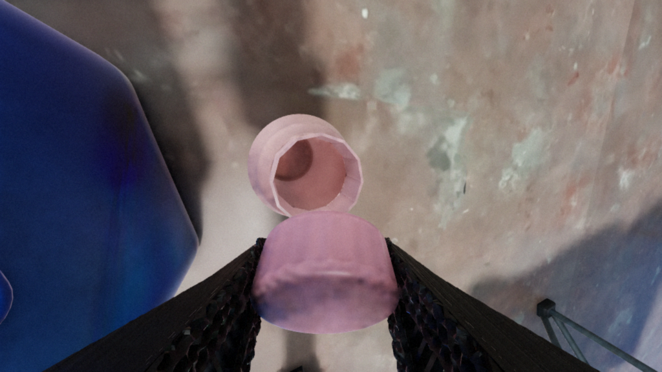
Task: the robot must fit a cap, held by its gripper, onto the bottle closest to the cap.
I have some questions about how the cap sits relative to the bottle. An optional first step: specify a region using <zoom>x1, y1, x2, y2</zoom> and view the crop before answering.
<zoom>170, 22, 520, 372</zoom>
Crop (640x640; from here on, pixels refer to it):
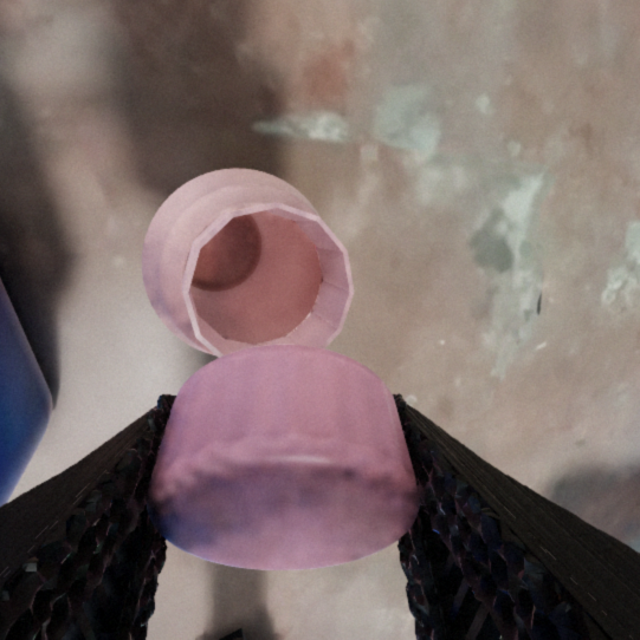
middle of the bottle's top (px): (274, 292)
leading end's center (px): (285, 415)
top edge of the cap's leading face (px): (284, 339)
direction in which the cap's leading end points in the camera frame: [-0.01, -0.61, 0.79]
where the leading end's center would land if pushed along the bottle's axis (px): (271, 388)
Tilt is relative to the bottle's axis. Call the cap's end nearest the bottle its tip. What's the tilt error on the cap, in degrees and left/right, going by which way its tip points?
14° right
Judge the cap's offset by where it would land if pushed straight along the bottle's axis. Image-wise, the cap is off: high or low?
Low
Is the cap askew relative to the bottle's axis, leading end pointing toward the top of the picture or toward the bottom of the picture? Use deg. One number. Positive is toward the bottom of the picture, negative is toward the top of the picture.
-26
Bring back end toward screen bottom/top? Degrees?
Toward screen top, 26°
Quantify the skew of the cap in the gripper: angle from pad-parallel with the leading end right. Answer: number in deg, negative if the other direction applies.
0
